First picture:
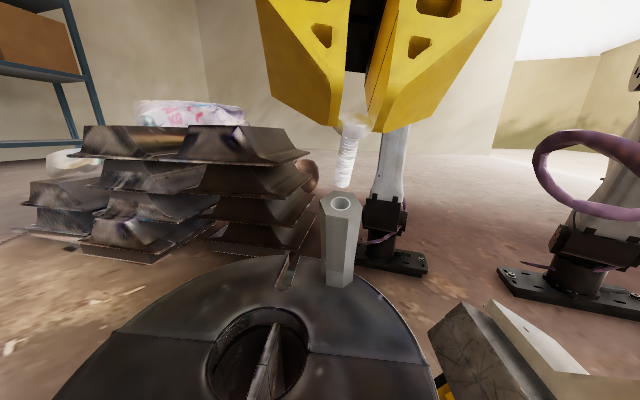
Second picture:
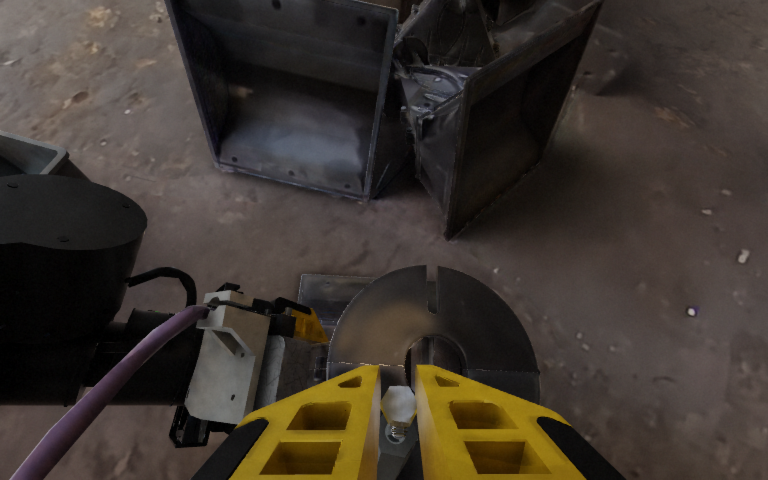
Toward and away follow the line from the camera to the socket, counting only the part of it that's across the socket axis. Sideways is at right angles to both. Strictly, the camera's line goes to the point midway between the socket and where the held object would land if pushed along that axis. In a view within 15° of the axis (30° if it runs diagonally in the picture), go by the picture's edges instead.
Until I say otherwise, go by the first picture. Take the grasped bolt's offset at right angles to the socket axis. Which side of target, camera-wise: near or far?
Far.
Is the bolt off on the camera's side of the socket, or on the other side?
the other side
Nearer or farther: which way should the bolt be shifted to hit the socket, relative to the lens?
Nearer
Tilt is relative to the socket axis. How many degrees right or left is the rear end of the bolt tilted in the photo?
7° right.
